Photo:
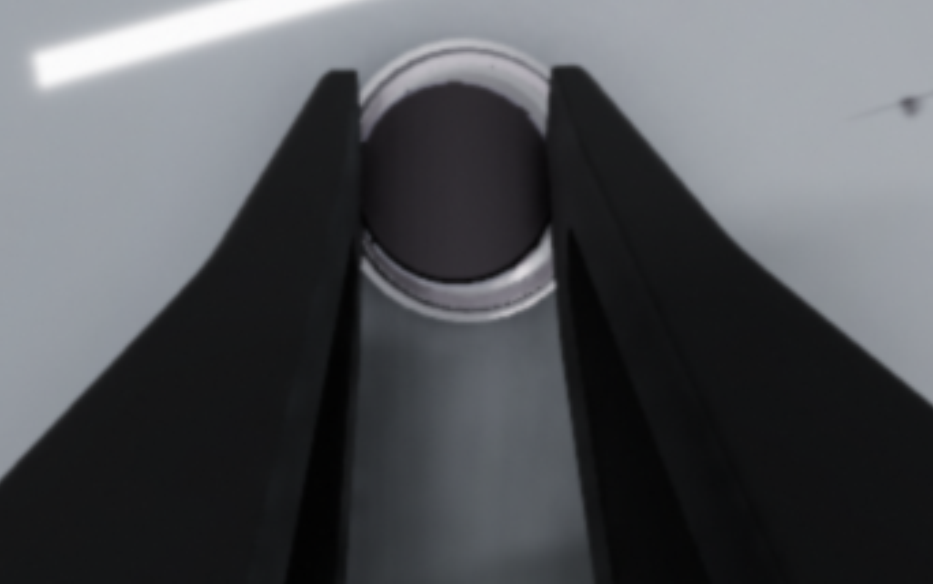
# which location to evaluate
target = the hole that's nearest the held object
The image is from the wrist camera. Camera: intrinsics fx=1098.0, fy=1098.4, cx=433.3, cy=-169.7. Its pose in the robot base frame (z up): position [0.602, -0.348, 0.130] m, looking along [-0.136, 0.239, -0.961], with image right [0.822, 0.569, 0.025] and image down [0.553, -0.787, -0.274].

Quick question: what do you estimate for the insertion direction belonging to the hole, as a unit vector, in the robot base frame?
[0.00, 0.00, -1.00]

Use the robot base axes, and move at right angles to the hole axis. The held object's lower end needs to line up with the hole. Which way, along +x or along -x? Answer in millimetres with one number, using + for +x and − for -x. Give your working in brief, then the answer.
Move right ≈ 1.7 mm, along [0.82, 0.57, 0.00]
Move toward the bottom of the picture ≈ -0.7 mm, along [0.57, -0.82, 0.00]
x: 1.7 × 0.82 + -0.7 × 0.57 = 1.0 mm
So: 1.0

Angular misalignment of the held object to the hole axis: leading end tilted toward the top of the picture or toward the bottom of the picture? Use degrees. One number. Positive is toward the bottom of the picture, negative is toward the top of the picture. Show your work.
Leading end at (454,185)
10 mm back along its center line: (457,153)
If it were straight, that would be at (459,189)
The difference has a component of 36.0 px toward the top of the picture
At about 11.34 px/mm, that's 36.0 / 11.34 = 3.2 mm
Its tail end leans asin(3.2 / 10) = 19° that way, so its leading end points toward the bottom of the picture
So: 19

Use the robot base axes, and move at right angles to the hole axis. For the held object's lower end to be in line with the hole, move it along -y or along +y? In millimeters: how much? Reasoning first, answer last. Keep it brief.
Move right ≈ 1.7 mm, along [0.82, 0.57, 0.00]
Move toward the bottom of the picture ≈ -0.7 mm, along [0.57, -0.82, 0.00]
y: 1.7 × 0.57 + -0.7 × -0.82 = 1.5 mm
So: 1.5 mm +y

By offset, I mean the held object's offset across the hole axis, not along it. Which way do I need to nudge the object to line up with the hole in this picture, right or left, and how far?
Right, 1.7 mm

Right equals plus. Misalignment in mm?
-1.7 mm

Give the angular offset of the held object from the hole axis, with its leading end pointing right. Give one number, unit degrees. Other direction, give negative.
1
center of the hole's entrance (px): (469,176)
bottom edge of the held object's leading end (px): (456,291)
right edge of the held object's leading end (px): (554,185)
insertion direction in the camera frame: [-0.03, 0.27, 0.96]
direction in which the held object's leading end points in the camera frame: [-0.01, 0.56, 0.83]
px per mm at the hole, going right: 9.6

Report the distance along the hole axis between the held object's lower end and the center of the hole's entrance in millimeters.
Unclear when looking along the axis: about 1 to 14 mm. A look from the side would help.
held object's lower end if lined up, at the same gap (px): (472,178)
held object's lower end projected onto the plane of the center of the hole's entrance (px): (453,184)
